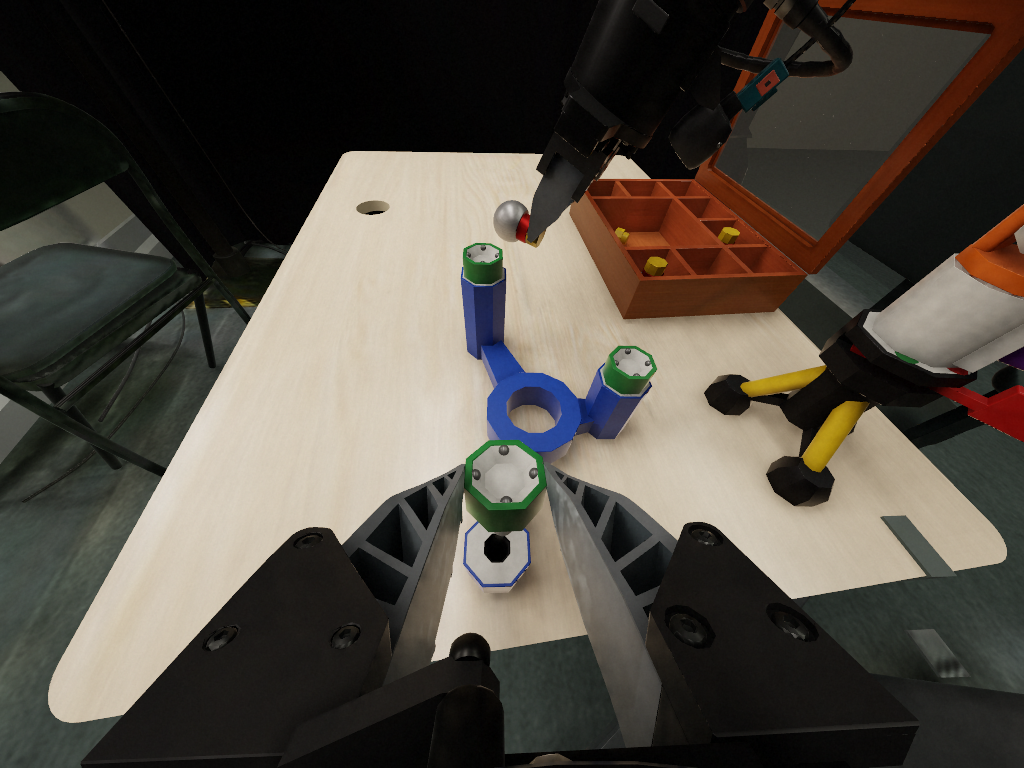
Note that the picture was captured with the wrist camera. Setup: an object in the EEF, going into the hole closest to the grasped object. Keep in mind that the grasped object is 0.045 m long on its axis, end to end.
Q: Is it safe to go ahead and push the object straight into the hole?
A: No. Swing the object's upper end 12° down in the image, pivoting on its leading end. Shift the object 1.9 mm left and 3.7 mm down in the image. Then push it straight in.
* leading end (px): x=502, y=525
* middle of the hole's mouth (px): x=497, y=547
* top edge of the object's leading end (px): x=502, y=515
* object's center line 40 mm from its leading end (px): x=504, y=478
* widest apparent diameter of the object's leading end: 22 px
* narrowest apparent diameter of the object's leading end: 22 px
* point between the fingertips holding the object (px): x=504, y=482
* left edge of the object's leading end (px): x=491, y=525
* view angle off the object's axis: 24°
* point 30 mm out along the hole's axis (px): x=498, y=535
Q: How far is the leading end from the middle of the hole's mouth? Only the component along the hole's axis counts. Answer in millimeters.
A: Hard to tell when looking along the axis: roughly 21 to 41 mm. A look from the side would help.
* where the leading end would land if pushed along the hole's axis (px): x=500, y=540
